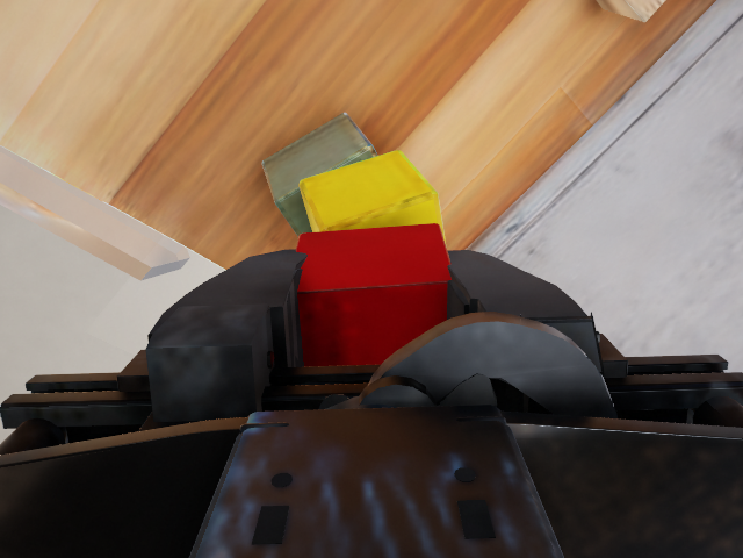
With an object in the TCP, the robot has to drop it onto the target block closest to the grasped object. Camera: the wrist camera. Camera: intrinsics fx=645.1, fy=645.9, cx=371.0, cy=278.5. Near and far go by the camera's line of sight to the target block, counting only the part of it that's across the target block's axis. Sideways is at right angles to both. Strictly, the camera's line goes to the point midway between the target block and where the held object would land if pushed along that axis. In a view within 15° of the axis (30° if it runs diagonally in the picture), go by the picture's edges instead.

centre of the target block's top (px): (391, 262)
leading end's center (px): (374, 287)
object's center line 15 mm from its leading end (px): (374, 320)
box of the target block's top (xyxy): [320, 191, 454, 327]
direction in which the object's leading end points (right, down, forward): [0.00, -0.42, 0.91]
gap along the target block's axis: 13.3 mm
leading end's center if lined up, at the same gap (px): (409, 292)
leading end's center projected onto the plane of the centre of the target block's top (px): (358, 257)
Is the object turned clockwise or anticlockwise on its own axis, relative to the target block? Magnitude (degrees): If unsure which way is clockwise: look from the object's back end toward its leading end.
8 degrees clockwise
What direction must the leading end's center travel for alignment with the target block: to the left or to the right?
right
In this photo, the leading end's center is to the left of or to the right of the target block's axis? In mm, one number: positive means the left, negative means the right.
6.4
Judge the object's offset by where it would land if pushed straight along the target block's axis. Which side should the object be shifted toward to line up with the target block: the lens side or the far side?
the far side
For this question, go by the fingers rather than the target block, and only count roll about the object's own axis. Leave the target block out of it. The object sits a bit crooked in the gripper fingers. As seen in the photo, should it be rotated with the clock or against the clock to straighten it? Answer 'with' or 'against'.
with
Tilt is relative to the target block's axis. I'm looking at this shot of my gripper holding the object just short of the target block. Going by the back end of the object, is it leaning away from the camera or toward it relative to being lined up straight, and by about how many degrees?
Toward the camera, 14°
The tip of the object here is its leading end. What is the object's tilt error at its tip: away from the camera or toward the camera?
The tip is off by 14° away from the camera.
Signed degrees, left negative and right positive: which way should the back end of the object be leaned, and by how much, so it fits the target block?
+11°
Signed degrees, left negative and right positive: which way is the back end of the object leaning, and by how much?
-11°
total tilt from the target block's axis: 17 degrees
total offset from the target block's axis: 8.7 mm
